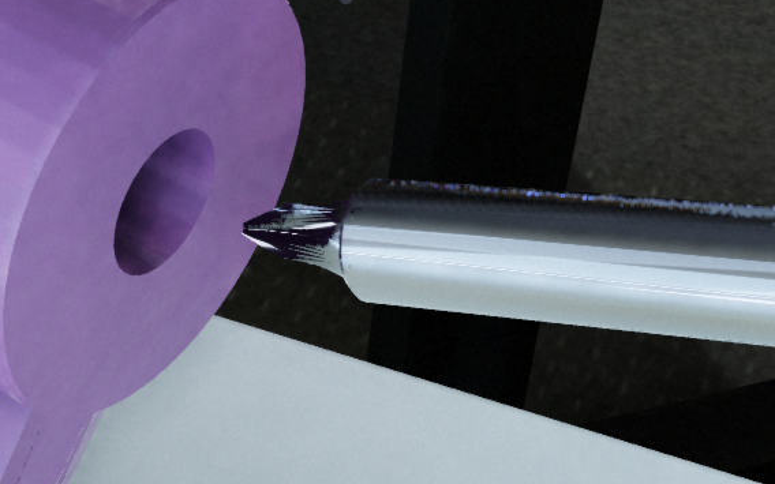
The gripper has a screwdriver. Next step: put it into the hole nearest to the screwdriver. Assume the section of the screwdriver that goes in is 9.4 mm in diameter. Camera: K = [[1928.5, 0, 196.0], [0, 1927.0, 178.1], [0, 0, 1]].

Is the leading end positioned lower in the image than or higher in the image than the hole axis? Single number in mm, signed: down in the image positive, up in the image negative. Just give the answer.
-1.1
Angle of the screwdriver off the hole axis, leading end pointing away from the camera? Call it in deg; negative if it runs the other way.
+10
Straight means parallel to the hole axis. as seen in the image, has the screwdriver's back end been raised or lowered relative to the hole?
it's been raised.
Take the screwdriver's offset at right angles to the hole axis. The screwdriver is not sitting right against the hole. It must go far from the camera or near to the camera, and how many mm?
Far from the camera, by 4.1 mm.
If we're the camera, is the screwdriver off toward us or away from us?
toward us
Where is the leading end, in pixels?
(245,229)
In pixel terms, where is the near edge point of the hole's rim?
(130,184)
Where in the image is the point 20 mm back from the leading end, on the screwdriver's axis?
(473,249)
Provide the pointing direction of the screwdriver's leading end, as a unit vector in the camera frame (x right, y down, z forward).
[-0.82, -0.06, 0.57]
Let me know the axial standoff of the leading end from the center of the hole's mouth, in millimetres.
9.6
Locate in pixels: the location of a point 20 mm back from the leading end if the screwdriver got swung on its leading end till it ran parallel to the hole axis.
(460,342)
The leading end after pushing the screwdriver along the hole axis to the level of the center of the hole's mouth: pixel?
(151,179)
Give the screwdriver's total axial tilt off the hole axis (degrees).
21
